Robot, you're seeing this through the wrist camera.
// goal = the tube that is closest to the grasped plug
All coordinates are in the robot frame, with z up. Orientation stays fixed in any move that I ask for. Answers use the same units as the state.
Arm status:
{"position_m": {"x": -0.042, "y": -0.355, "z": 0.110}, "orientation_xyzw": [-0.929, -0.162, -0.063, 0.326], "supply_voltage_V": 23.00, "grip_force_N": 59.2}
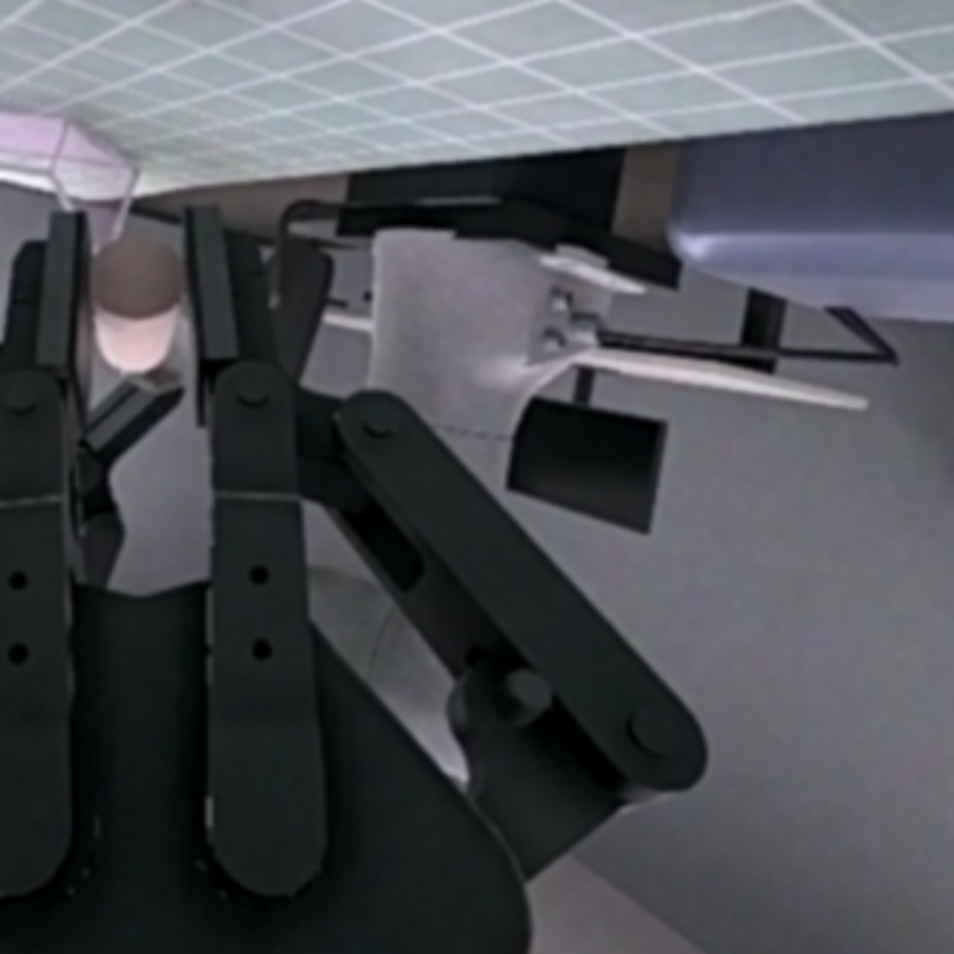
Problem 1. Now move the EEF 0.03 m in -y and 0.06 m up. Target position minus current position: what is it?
{"x": 0.000, "y": -0.030, "z": 0.060}
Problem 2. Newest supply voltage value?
23.00 V
